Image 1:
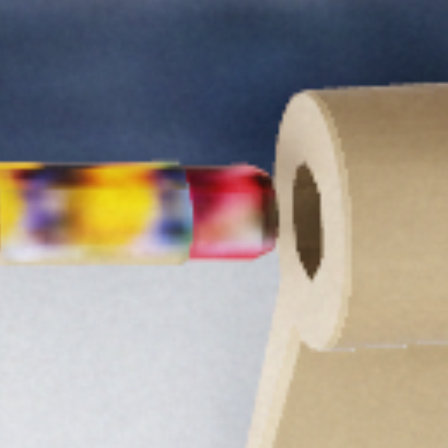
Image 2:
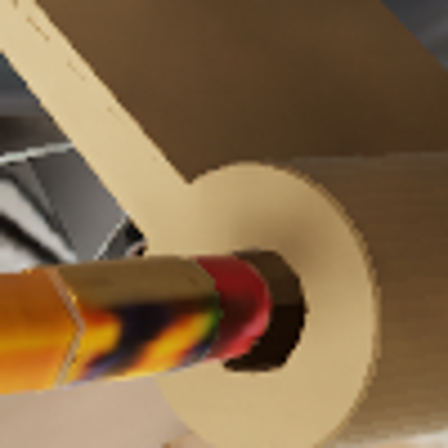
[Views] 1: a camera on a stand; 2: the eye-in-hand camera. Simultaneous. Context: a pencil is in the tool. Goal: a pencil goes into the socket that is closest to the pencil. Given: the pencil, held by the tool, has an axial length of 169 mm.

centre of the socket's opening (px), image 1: [307, 221]
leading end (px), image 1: [270, 213]
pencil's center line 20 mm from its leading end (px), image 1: [23, 210]
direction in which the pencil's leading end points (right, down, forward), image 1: [0.99, 0.02, 0.14]
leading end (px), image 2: [235, 306]
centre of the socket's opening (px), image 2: [251, 311]
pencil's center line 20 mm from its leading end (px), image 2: [62, 323]
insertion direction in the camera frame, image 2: [0.71, 0.01, 0.71]
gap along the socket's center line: 2.8 mm
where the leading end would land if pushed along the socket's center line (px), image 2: [259, 303]
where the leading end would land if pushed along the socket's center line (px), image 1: [305, 211]
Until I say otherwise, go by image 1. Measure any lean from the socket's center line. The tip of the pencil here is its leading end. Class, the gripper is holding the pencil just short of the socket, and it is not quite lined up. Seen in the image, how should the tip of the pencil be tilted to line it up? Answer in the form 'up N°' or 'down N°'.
up 4°
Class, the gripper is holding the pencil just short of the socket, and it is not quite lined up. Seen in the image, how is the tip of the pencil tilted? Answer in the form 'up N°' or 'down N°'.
down 4°
